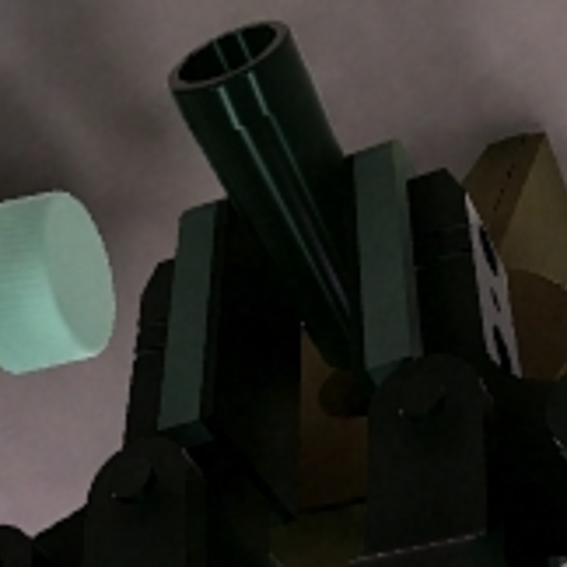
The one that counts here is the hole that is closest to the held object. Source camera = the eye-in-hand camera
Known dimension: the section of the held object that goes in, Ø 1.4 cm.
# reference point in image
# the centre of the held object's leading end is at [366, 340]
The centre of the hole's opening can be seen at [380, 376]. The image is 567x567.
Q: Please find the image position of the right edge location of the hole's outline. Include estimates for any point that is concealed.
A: [443, 348]

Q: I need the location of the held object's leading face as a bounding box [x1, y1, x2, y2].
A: [321, 309, 412, 372]

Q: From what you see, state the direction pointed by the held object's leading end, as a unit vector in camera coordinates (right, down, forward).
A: [0.39, 0.79, 0.48]

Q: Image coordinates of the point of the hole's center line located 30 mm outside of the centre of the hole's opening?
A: [298, 195]

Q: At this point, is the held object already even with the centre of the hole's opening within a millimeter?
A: no

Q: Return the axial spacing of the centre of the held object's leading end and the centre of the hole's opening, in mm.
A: 12.7 mm

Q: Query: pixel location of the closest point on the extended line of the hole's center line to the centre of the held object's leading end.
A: [347, 302]

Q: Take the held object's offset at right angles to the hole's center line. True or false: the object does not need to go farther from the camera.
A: False

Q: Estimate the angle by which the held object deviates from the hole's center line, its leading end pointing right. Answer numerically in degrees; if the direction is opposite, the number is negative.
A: +1

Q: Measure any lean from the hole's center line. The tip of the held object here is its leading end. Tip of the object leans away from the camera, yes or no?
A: Yes

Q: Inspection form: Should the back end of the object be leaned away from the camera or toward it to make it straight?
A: The back end should be leaned 6° away from the camera.

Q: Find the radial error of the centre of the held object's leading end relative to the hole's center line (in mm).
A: 13.7 mm
